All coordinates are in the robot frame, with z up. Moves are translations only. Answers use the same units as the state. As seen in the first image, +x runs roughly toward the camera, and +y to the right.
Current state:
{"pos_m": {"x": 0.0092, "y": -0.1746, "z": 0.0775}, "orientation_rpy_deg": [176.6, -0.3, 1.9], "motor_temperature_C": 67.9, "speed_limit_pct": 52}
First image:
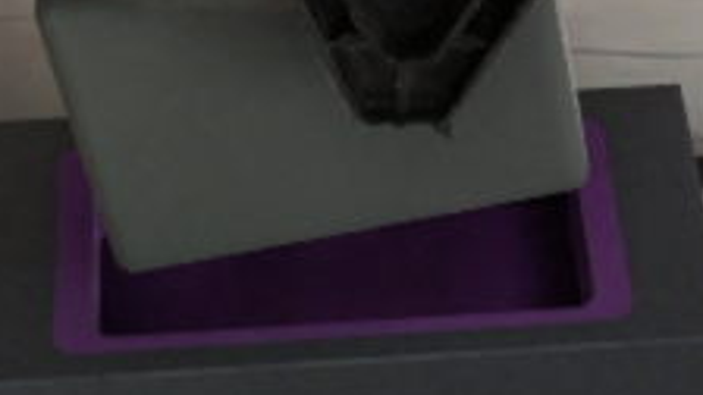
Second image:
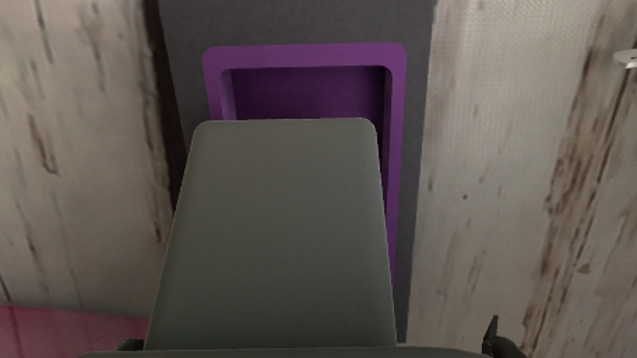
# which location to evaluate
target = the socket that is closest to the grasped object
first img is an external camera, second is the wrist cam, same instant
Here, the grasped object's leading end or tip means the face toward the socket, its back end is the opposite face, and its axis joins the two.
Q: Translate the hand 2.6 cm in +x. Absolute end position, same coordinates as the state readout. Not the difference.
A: {"x": 0.0352, "y": -0.1746, "z": 0.0775}
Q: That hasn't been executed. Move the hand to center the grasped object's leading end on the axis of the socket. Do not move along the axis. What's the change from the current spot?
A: {"x": 0.0035, "y": -0.0017, "z": 0.0000}
